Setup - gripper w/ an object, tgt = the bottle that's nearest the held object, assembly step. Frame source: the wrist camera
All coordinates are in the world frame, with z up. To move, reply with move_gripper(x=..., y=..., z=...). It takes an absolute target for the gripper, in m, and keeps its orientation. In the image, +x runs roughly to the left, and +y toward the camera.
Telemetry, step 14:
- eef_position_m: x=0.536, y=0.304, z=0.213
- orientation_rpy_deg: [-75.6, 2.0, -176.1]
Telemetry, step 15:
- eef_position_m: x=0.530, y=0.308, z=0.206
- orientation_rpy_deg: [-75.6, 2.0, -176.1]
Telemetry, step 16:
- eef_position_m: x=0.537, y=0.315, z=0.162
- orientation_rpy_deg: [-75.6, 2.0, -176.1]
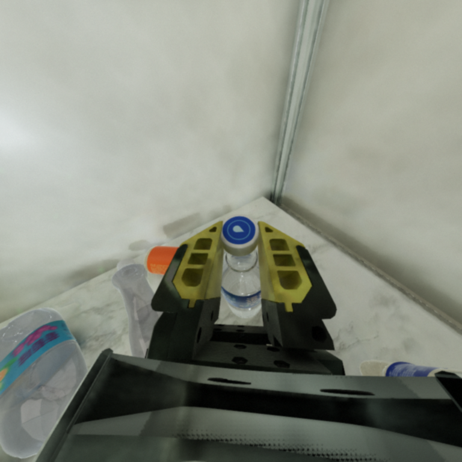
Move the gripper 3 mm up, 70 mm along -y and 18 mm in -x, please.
move_gripper(x=0.519, y=0.245, z=0.165)

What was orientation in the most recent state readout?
[-75.6, 2.0, -176.1]

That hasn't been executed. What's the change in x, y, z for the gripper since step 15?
x=0.007, y=0.007, z=-0.044

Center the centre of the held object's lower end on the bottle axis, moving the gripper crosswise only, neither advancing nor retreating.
move_gripper(x=0.536, y=0.318, z=0.162)
